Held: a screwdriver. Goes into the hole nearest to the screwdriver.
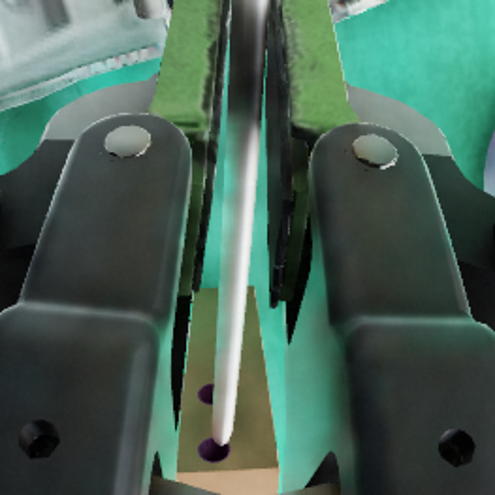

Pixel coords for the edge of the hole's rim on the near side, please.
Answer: (214, 461)

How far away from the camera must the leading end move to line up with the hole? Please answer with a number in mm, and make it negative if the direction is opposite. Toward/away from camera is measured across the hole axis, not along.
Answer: 0.1

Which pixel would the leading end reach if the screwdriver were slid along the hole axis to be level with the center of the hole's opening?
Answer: (221, 449)

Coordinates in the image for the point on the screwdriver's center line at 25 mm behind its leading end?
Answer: (225, 393)

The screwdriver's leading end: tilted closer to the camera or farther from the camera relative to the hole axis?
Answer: farther

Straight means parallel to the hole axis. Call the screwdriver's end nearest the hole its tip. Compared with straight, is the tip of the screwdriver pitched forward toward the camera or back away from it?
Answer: The tip is pitched back away from the camera.

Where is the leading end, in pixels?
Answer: (220, 444)

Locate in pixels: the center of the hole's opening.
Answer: (214, 449)

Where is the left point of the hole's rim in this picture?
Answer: (199, 450)

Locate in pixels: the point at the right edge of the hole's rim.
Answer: (229, 448)

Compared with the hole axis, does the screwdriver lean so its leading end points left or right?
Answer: left

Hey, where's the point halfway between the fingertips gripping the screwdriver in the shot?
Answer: (247, 43)

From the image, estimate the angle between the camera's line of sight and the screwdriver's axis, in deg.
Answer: 31

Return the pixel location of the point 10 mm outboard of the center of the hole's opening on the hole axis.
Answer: (212, 428)

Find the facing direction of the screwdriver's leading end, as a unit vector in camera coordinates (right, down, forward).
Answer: [-0.01, 0.79, 0.61]

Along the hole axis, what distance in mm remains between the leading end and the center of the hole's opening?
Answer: 2.7 mm
